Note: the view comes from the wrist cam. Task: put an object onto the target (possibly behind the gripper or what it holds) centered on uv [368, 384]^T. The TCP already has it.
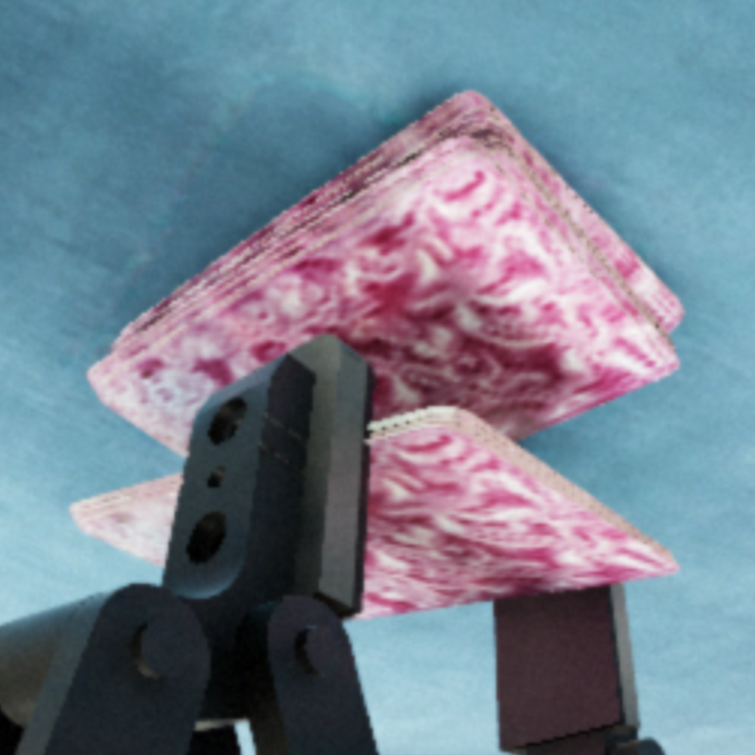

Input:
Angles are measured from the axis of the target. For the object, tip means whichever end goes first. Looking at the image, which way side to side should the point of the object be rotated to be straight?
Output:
Left

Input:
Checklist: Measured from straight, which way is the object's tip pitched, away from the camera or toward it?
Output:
The tip is pitched 11.3° toward the camera.

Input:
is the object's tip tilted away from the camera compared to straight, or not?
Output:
no

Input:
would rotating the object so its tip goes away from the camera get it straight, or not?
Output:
yes

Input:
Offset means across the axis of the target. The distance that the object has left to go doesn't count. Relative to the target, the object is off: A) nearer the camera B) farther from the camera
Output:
B
